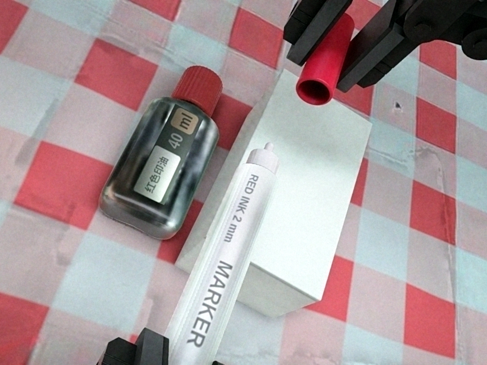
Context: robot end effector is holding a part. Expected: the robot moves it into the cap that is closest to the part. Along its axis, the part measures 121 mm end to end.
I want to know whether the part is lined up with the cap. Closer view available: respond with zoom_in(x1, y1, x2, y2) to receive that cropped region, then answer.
zoom_in(190, 0, 440, 250)
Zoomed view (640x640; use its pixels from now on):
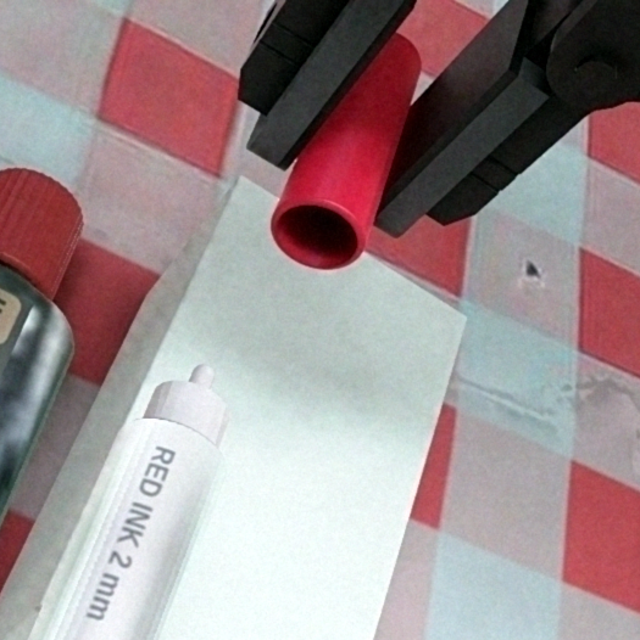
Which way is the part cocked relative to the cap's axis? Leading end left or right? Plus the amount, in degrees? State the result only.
0°
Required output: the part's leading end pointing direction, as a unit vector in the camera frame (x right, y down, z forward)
[0.33, -0.79, 0.51]
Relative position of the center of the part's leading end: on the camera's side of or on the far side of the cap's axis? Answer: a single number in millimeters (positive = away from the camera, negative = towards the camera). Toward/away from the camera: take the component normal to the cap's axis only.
2
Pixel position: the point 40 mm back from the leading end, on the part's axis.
(102, 625)
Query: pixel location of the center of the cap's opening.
(316, 237)
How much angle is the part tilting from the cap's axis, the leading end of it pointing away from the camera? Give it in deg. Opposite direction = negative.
-1
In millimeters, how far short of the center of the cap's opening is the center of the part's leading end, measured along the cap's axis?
27 mm
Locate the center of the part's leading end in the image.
(207, 366)
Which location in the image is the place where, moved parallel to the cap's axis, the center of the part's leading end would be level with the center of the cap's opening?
(265, 225)
